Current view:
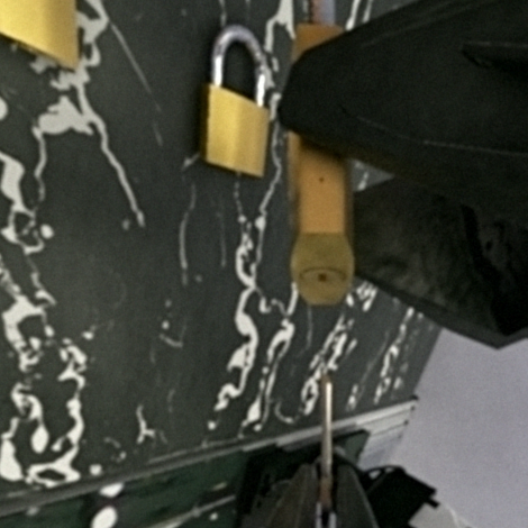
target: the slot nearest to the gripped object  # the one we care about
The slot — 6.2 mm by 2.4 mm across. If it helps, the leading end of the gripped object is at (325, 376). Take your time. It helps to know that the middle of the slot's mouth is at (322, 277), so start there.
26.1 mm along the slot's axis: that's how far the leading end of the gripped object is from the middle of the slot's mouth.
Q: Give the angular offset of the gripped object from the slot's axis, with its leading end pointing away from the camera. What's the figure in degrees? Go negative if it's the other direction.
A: -5
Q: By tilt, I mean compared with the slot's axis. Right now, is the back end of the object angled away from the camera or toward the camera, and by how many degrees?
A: Away from the camera, 5 degrees
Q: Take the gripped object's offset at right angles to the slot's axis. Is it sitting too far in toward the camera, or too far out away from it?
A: Too far in toward the camera
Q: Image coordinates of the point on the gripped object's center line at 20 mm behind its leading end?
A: (326, 455)
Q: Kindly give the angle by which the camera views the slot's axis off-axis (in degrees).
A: 71
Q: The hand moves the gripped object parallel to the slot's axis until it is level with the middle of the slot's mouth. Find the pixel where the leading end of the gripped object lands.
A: (324, 267)
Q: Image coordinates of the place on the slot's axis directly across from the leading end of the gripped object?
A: (323, 379)
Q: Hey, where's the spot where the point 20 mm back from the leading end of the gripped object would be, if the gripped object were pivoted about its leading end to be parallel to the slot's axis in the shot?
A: (326, 456)
